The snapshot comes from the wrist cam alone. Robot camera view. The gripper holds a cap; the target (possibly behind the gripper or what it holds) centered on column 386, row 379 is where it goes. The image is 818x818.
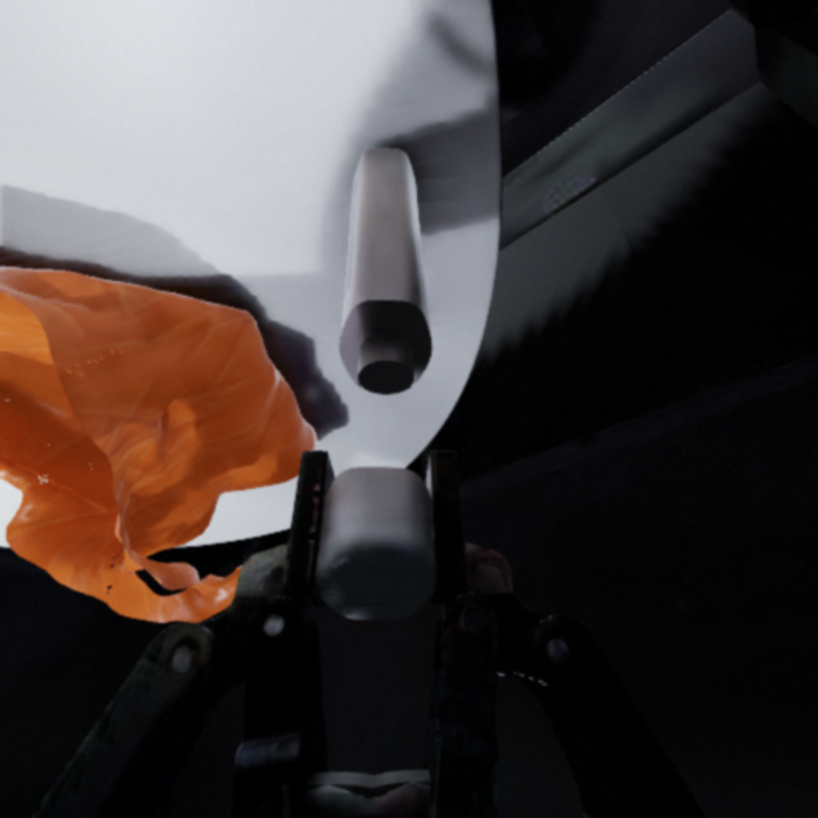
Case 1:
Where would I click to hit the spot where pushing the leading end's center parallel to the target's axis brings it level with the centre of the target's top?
[379, 394]

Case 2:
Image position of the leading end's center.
[378, 514]

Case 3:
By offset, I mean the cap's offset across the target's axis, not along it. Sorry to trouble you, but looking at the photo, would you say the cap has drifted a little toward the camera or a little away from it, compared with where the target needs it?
away

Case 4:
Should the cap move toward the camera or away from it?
toward

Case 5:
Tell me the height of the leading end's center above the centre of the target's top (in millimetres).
42.3 mm

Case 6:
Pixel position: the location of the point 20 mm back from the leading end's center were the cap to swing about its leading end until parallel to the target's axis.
[377, 589]

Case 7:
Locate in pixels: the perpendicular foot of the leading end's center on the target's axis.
[385, 502]

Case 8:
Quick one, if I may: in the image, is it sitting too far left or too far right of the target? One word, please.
left

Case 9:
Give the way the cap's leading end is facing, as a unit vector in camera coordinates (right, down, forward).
[-0.02, -0.71, 0.70]

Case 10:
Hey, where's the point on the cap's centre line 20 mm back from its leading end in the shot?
[376, 585]

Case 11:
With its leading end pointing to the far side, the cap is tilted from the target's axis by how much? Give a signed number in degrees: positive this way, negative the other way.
10

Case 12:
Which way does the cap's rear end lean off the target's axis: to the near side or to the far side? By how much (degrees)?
near side, 10°
